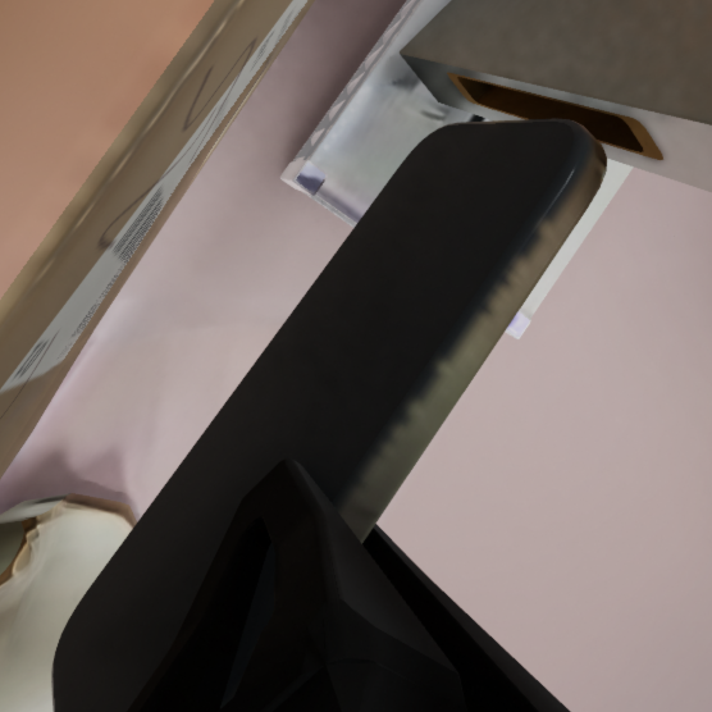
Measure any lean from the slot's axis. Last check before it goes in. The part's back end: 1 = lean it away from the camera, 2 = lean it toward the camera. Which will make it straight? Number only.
1

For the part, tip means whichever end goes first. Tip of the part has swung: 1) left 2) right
1

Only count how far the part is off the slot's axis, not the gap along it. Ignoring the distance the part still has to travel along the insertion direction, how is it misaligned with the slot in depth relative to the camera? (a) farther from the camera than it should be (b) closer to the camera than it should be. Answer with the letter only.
b

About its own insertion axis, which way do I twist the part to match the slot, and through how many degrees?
Clockwise, through 6 degrees.
